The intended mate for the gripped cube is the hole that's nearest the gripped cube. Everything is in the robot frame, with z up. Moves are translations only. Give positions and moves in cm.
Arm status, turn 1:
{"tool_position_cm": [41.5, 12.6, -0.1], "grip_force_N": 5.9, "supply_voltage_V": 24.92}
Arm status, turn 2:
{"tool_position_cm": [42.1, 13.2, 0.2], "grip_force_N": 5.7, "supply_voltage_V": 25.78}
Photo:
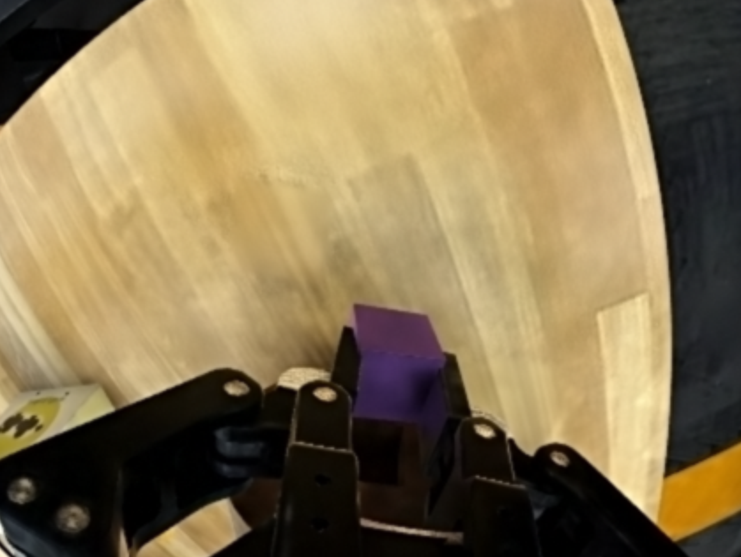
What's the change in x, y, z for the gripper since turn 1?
[0.6, 0.6, 0.3]
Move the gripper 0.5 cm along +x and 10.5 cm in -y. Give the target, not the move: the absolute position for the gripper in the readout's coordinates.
[42.6, 2.7, 0.2]
